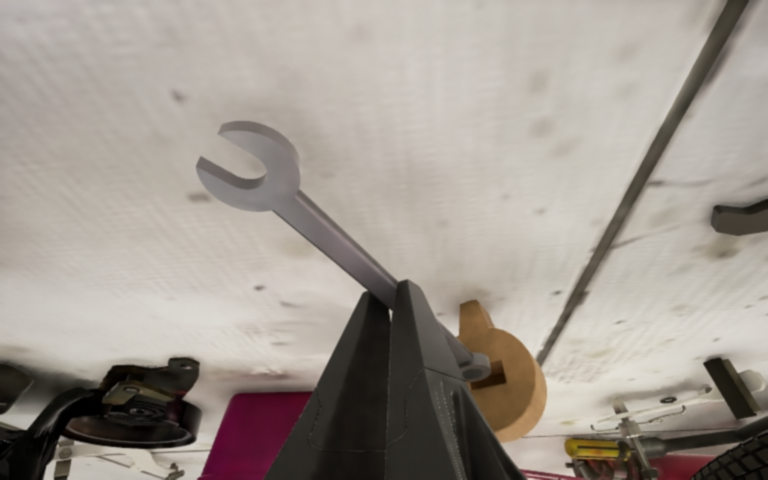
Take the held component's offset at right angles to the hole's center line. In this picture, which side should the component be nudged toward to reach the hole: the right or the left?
It should be nudged toward the left.
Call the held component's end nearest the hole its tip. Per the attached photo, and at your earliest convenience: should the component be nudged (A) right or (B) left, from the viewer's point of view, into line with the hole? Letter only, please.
B
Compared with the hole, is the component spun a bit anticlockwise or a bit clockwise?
anticlockwise
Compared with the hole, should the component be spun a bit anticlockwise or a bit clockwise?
clockwise
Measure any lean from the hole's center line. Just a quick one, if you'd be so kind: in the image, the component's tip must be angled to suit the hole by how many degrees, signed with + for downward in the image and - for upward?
-2°
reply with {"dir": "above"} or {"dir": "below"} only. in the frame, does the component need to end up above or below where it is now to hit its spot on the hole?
{"dir": "above"}
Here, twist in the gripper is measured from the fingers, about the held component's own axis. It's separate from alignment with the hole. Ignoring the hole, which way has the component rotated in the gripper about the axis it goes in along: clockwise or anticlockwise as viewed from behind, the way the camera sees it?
anticlockwise
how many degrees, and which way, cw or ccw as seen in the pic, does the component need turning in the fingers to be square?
9° cw
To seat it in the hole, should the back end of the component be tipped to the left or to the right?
right
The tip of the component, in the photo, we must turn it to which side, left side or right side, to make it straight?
left
